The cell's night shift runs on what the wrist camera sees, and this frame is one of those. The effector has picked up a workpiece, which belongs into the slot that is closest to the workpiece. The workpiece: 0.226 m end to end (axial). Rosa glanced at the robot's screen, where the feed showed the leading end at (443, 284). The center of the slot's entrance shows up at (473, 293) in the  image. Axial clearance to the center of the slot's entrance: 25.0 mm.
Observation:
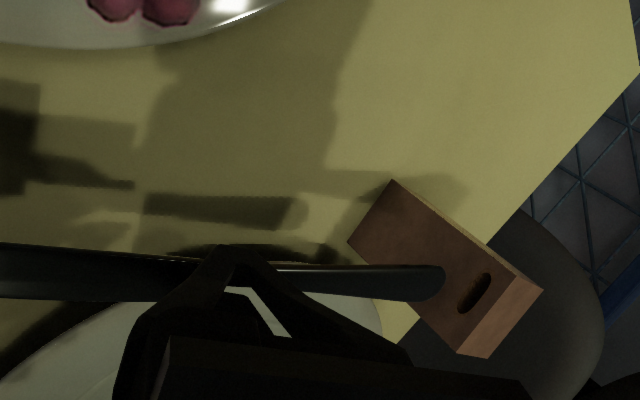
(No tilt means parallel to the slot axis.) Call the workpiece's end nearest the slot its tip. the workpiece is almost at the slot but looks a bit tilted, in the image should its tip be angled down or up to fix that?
its tip should be angled down.
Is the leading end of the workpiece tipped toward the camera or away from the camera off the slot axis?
toward
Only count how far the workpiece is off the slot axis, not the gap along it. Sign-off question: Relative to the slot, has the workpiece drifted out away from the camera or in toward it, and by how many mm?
Out away from the camera, 3.5 mm
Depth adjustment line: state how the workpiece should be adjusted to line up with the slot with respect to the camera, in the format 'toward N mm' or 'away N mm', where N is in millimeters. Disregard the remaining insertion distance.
toward 3.5 mm
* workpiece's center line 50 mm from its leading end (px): (358, 281)
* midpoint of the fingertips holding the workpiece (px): (231, 273)
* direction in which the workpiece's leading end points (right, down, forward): [0.83, 0.12, 0.55]
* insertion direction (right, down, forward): [0.64, 0.29, 0.71]
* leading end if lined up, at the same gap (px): (450, 284)
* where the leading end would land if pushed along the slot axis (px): (466, 293)
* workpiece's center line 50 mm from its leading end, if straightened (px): (383, 262)
